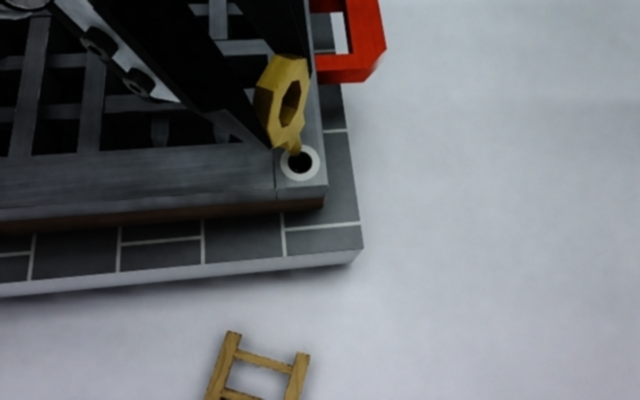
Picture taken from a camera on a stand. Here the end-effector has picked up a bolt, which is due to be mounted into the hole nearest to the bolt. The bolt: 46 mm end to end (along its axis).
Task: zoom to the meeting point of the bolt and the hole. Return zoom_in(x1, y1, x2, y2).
zoom_in(250, 90, 350, 190)
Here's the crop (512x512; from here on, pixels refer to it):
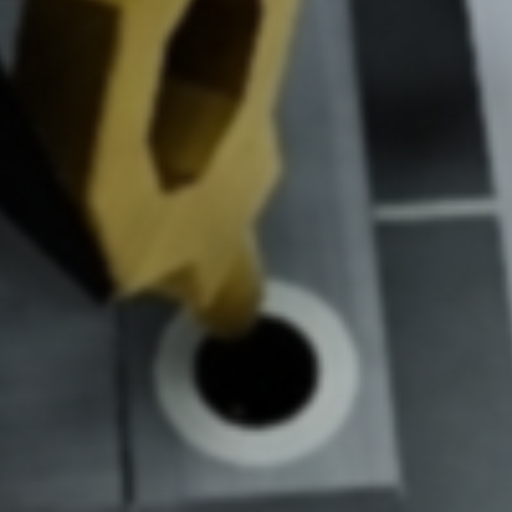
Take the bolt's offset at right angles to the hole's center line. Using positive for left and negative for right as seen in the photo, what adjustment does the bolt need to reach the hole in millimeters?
-2 mm
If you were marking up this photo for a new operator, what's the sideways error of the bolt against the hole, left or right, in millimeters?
Left, 2 mm
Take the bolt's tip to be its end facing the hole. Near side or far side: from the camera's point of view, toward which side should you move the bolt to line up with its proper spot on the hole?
Near side
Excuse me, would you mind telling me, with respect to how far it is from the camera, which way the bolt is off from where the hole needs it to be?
Too far from the camera
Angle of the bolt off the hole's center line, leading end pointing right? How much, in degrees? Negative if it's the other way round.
7
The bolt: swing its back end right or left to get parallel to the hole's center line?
Right
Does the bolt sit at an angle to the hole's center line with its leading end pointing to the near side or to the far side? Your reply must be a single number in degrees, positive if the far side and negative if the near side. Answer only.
-3
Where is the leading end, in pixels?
[230, 319]
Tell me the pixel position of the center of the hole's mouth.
[256, 370]
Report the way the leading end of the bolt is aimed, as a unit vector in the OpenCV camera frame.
[0.06, 0.36, 0.93]
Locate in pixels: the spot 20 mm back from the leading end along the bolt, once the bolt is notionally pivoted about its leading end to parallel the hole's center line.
[229, 184]
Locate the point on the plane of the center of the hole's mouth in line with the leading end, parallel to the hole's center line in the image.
[230, 328]
